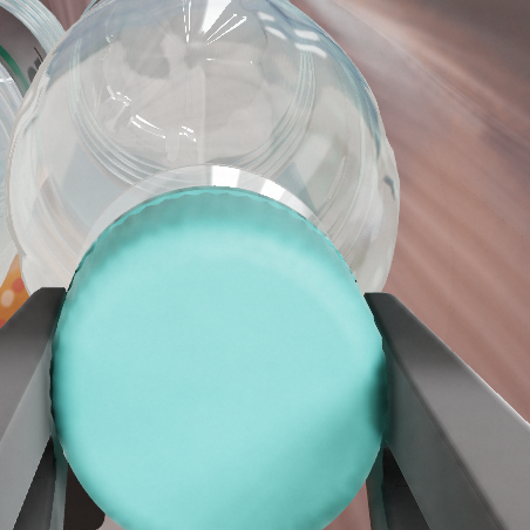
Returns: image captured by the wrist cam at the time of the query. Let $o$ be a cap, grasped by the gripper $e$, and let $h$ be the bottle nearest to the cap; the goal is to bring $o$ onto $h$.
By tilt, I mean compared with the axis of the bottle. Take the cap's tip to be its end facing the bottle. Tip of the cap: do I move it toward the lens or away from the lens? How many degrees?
Toward the lens, 5°
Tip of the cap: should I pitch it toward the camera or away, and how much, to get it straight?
Toward, 5°
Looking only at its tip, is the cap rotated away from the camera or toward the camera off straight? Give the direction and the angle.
Away from the camera, 5°
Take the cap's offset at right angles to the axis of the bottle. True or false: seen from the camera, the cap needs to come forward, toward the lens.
False
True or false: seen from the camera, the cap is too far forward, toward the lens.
True
